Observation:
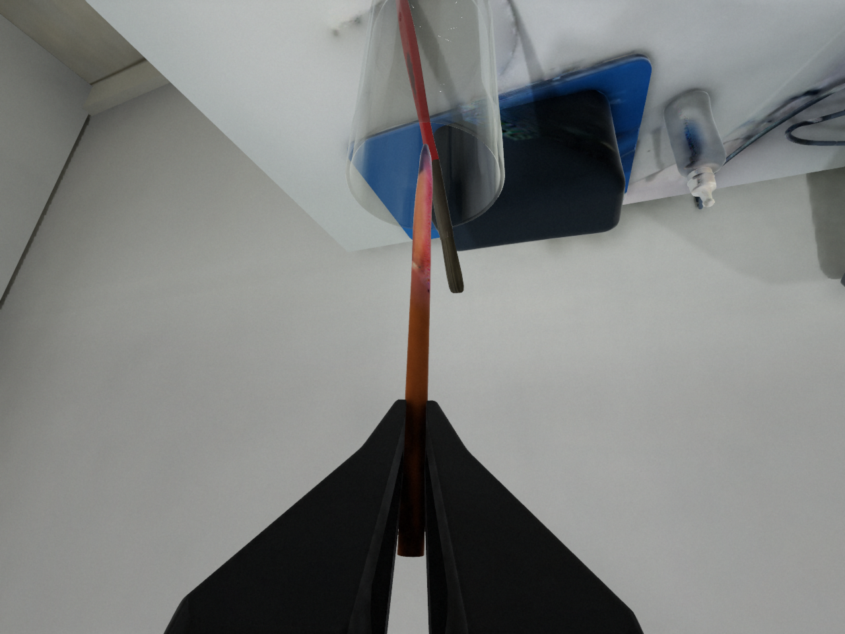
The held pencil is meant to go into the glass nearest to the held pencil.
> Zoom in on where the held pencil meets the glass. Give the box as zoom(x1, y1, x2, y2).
zoom(220, 0, 660, 440)
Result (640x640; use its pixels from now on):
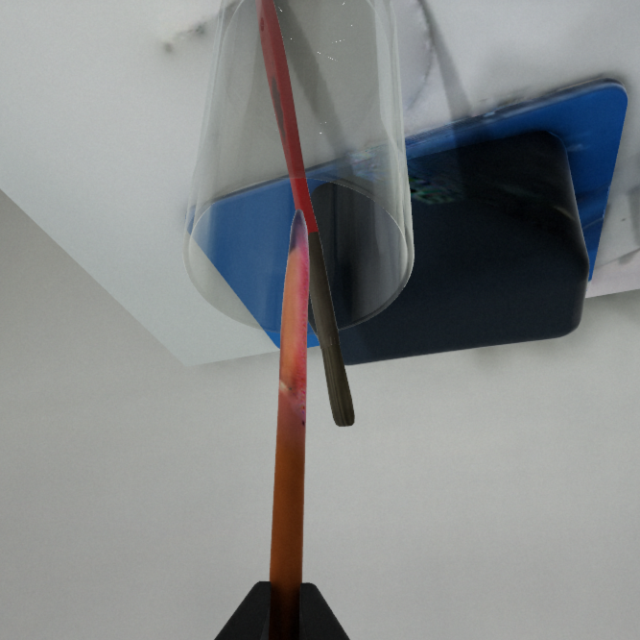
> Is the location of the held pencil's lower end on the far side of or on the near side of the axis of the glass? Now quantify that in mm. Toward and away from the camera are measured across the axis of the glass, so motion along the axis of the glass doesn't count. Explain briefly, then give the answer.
Leading end at (299, 211), glass at (297, 270)
Gap along the axis ≈ 0.3 mm
Pushed straight in, it lands at (299, 210)
Its miss has a component of 60.1 px to the near side
Scale that way ≈ 2.17 px/mm
Offset = 60.1 / 2.17 = 27.7 mm
Final answer: 27.7 mm to the near side
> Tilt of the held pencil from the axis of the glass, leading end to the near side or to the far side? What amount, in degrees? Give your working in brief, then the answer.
Leading end at (299, 211)
50 mm back along its center line: (294, 339)
If it were straight, that would be at (293, 348)
The difference has a component of 8.6 px to the near side
At about 1.99 px/mm, that's 8.6 / 1.99 = 4.3 mm
Its tail end leans asin(4.3 / 50) = 5° that way, so its leading end points to the far side
Final answer: 5° to the far side
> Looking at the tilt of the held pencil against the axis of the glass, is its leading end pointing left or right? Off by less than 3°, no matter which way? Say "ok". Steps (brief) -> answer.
Leading end at (299, 211)
50 mm back along its center line: (294, 339)
If it were straight, that would be at (293, 348)
The difference has a component of 0.2 px left
At about 3.6 px/mm, that's 0.2 / 3.6 = 0.1 mm
Its tail end leans asin(0.1 / 50) = 0° that way
Final answer: ok
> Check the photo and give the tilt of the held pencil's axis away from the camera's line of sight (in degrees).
39
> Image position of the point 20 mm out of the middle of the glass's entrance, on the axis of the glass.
(295, 317)
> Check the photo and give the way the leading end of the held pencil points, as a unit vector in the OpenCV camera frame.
[0.03, -0.91, 0.42]
